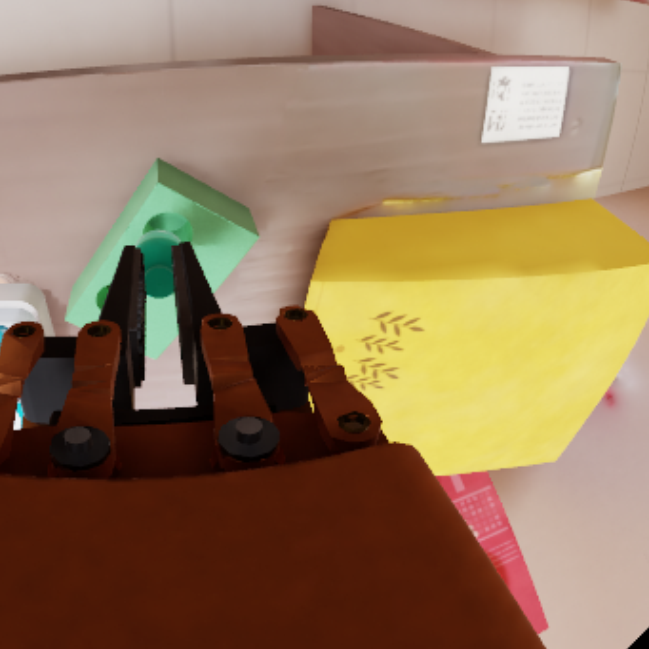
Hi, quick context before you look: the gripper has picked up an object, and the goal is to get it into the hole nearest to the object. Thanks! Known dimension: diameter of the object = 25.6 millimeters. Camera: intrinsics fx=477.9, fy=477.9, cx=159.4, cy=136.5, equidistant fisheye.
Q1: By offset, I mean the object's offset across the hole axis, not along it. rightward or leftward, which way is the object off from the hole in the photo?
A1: leftward

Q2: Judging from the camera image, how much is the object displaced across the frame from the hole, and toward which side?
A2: 4.6 mm toward the left

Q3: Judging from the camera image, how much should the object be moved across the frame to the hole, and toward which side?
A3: 4.6 mm toward the right

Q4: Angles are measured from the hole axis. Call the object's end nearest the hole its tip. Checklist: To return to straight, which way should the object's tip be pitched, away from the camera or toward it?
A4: The tip should be pitched 17° toward the camera.

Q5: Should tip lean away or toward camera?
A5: toward

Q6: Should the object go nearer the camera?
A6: No
